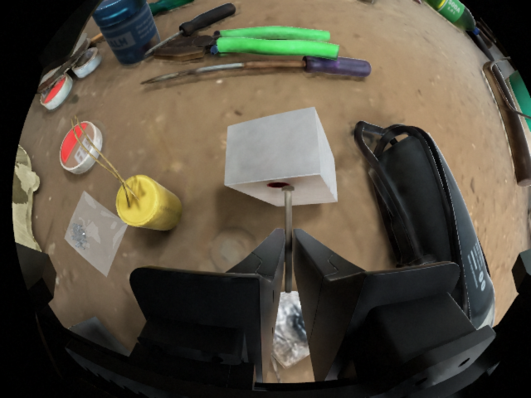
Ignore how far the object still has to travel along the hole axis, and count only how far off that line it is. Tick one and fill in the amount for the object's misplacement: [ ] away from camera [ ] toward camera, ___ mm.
Toward camera, 4.7 mm
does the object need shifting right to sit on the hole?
no
